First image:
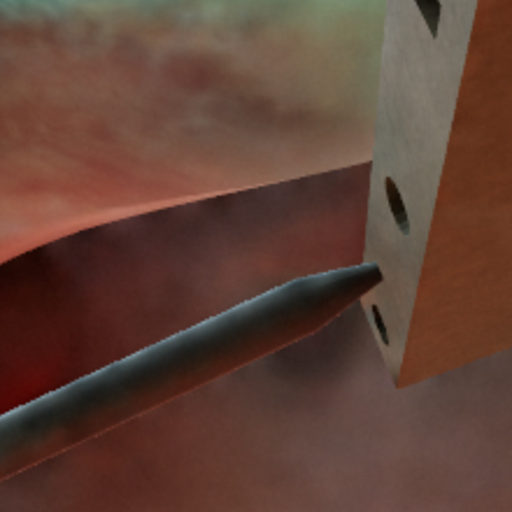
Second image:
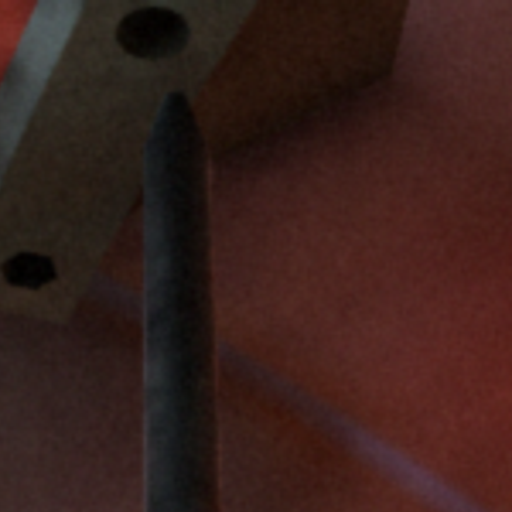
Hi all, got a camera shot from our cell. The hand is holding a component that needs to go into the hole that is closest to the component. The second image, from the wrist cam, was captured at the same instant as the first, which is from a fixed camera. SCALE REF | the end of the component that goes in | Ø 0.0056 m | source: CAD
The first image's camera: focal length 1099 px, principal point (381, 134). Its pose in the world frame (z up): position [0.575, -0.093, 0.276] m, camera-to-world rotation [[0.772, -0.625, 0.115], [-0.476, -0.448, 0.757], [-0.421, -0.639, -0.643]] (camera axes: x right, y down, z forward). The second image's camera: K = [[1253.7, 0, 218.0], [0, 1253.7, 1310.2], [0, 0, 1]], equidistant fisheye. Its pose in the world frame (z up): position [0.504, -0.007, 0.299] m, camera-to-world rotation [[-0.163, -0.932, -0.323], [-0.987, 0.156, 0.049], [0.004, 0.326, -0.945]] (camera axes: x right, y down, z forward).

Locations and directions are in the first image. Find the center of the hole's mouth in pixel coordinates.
(397, 206)

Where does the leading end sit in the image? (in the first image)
(379, 270)

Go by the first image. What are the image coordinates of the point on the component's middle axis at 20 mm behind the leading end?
(193, 356)

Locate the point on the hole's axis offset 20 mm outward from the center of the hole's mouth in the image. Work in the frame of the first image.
(200, 272)

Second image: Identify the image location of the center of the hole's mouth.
(152, 33)

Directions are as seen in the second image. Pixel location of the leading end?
(175, 98)

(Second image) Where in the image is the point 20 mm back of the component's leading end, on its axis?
(174, 244)

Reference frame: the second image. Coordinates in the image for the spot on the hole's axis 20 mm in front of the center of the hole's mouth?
(149, 149)

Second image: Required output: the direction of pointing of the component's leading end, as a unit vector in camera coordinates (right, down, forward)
[-0.01, -0.99, -0.11]

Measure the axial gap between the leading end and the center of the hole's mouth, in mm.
3.2

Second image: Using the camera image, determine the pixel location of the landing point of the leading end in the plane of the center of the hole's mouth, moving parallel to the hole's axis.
(175, 81)

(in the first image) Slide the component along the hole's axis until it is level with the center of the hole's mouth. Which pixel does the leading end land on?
(409, 260)

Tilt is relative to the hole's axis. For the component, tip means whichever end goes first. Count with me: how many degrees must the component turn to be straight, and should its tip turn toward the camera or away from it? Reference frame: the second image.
7.6 degrees, away from the camera.

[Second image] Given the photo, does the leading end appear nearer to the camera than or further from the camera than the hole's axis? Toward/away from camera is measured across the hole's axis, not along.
Further

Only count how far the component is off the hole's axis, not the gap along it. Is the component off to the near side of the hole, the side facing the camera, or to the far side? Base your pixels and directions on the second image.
far

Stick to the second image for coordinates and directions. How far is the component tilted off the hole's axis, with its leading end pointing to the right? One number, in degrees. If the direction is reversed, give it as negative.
-0.1

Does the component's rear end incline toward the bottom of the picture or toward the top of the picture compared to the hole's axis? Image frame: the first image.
Down
